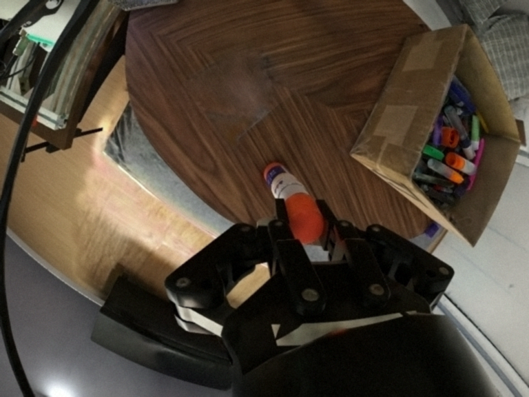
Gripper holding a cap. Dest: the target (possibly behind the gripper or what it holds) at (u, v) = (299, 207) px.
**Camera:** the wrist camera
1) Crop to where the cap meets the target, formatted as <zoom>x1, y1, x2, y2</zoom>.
<zoom>250, 160, 350, 260</zoom>
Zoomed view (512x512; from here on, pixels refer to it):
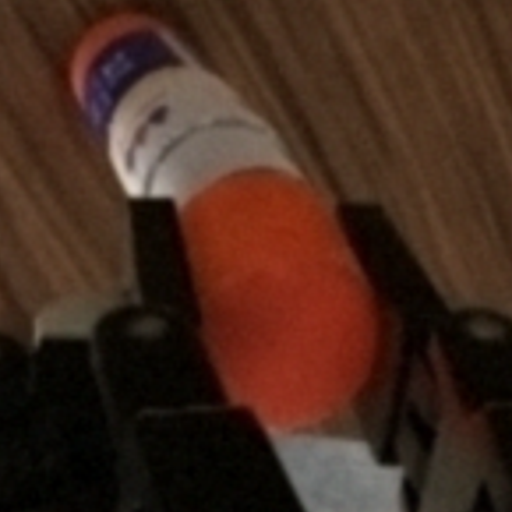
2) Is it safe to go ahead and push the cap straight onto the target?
No. Swing the cap's rear end 6.3 degrees right and 3.4 degrees toward the top of the picture, pivoting on its leading end. Shift the cap 1.7 mm right and 0.5 mm toward the top of the picture. Then push it straight on.
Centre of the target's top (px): (254,242)
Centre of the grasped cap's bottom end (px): (251,256)
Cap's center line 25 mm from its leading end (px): (284,348)
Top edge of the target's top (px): (259,166)
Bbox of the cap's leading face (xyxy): [160, 172, 340, 335]
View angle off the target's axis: 29.2 degrees
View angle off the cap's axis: 29.7 degrees
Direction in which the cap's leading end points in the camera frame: [-0.04, -0.42, 0.91]
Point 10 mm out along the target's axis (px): (274,270)
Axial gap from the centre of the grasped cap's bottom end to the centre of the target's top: 3.8 mm
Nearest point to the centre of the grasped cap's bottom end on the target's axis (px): (262,252)
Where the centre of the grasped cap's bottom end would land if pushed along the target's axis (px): (243,246)
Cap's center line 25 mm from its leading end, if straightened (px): (305,336)
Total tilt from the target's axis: 7.2 degrees
